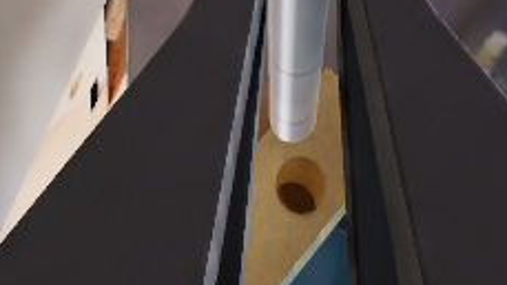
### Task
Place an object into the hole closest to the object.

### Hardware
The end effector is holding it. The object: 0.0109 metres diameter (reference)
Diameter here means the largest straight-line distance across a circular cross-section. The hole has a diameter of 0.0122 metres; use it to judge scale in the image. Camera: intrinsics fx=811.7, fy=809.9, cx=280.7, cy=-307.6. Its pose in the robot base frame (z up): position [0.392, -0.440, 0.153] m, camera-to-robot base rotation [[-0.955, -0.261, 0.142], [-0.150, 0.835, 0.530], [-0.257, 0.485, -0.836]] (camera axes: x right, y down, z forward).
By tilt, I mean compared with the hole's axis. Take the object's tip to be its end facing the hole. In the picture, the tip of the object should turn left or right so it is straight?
left
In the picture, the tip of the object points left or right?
right
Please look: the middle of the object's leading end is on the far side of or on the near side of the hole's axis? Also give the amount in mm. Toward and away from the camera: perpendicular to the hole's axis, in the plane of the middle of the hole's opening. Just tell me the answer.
8.4 mm to the far side
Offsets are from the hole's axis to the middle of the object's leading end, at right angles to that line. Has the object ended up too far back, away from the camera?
Yes
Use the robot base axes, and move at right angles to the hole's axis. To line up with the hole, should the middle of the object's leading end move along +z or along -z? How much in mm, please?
8.5 mm +z
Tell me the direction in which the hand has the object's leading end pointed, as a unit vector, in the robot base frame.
[-0.08, 0.97, -0.24]
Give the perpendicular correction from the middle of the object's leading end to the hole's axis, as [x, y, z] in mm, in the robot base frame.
[-6.0, 1.9, 8.5]
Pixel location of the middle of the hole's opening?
x=300, y=184
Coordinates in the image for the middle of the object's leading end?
x=292, y=118
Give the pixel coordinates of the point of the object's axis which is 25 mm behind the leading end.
x=294, y=77
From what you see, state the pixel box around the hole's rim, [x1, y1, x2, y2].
[275, 156, 326, 213]
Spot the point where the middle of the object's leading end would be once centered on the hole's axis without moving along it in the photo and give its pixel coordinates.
x=307, y=165
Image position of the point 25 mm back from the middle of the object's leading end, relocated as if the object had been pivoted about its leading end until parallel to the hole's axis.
x=303, y=79
